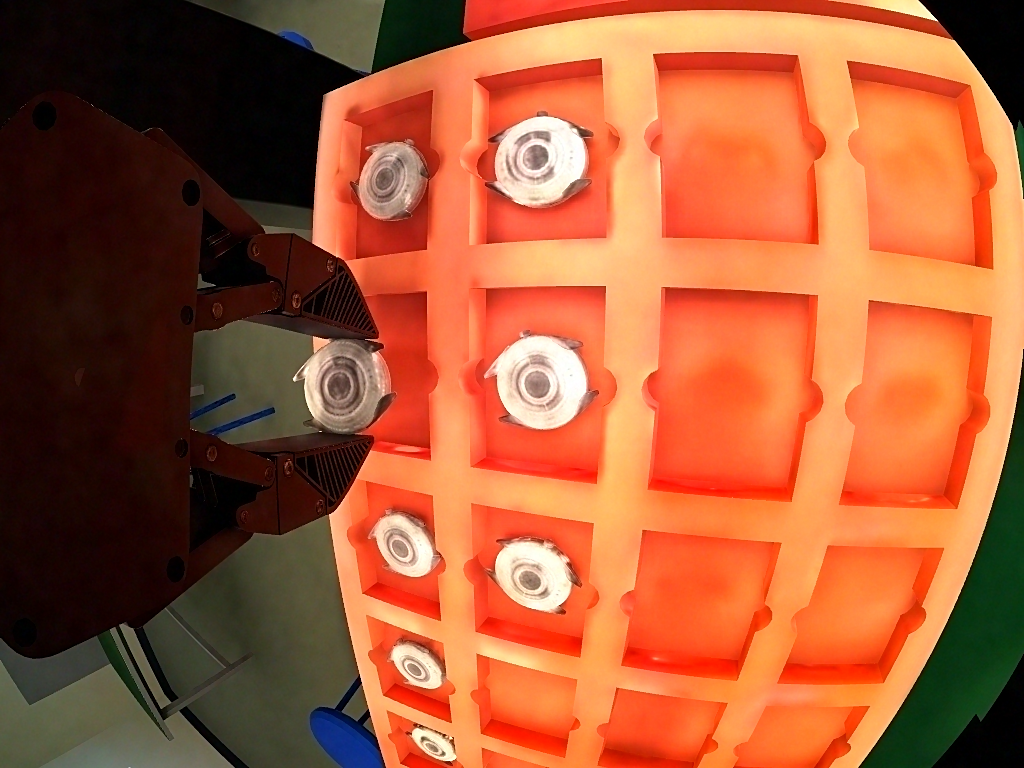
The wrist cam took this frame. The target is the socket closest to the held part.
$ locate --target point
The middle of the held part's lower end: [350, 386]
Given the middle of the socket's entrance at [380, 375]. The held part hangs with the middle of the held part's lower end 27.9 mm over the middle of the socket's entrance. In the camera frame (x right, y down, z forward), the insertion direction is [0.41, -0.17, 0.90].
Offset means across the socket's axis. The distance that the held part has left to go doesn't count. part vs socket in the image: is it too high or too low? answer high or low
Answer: low
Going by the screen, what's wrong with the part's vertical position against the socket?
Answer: It's low
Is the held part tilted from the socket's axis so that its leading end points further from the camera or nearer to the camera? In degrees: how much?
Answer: 17° further
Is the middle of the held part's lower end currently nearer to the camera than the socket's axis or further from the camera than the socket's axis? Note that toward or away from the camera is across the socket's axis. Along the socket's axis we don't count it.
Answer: Nearer
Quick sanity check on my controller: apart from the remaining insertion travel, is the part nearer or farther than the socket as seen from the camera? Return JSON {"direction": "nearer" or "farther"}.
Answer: {"direction": "nearer"}
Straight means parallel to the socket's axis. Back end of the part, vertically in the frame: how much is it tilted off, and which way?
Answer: 8°, up
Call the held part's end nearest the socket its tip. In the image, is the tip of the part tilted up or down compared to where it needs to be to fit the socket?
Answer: down
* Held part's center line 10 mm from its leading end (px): [339, 386]
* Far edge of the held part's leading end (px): [313, 394]
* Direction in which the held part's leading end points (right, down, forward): [0.17, 0.03, 0.99]
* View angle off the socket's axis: 42°
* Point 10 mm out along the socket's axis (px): [367, 378]
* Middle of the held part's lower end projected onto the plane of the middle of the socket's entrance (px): [389, 377]
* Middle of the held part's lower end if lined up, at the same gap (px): [341, 385]
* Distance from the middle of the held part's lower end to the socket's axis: 6.0 mm
